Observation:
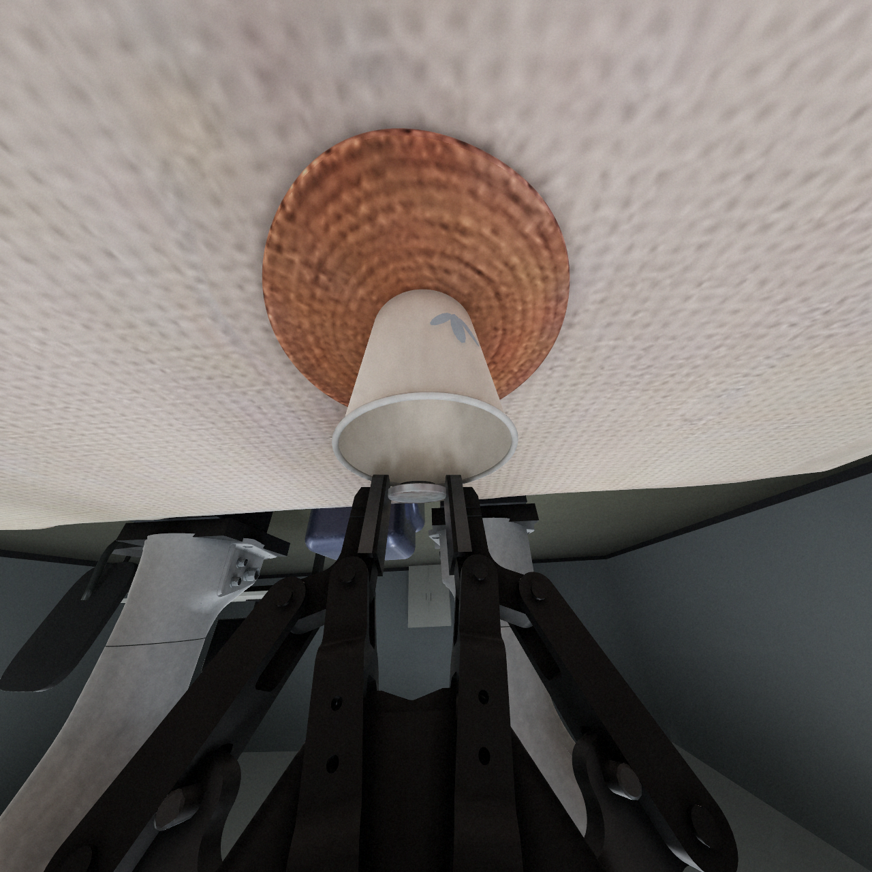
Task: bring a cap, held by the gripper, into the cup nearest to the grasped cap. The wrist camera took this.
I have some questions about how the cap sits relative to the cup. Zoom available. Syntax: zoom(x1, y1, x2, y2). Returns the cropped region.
zoom(230, 270, 580, 620)
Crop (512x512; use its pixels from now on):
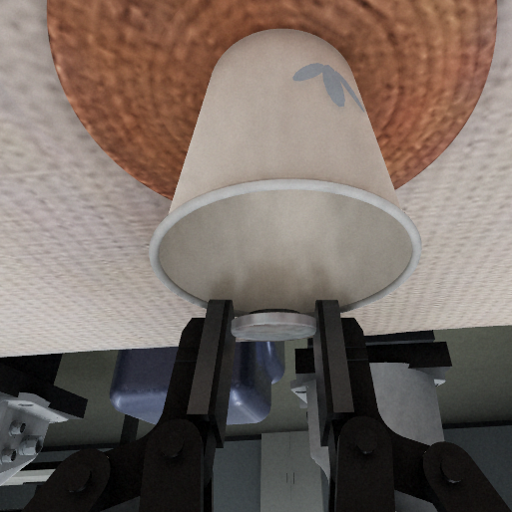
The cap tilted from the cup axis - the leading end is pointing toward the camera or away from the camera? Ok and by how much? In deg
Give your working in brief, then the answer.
If it were straight, the cap would be seen about 67° from end-on
It's seen about 77° from end-on
Its rear end leans 77 - 67 = 10° away from the camera, so its leading end points toward the camera
Answer: 10 degrees toward
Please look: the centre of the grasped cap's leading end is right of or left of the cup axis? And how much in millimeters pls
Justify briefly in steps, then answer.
Leading end at (274, 314), cup at (287, 272)
Gap along the axis ≈ 2.4 mm
Pushed straight in, it lands at (274, 308)
Its miss has a component of 13.8 px left
Scale that way ≈ 3.3 px/mm
Offset = 13.8 / 3.3 = 4.2 mm
Answer: 4.2 mm left
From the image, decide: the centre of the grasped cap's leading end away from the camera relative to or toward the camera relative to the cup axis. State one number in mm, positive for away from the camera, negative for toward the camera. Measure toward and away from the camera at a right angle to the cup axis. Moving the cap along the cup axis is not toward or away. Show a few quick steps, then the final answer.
Leading end at (274, 314), cup at (287, 272)
Gap along the axis ≈ 2.4 mm
Pushed straight in, it lands at (274, 308)
Its miss has a component of 35.4 px away from the camera
Scale that way ≈ 1.44 px/mm
Offset = 35.4 / 1.44 = 24.6 mm
Answer: +24.6
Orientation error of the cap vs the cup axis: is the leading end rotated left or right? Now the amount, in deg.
0 degrees
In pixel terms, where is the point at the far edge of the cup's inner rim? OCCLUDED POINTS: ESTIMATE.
(286, 319)
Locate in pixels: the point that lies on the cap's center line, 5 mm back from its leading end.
(274, 330)
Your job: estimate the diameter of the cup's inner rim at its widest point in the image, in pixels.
255
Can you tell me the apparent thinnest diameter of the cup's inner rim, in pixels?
127
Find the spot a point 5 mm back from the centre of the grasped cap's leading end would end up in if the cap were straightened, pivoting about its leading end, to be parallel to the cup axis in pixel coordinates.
(274, 329)
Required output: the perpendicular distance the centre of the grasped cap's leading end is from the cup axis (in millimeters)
24.9
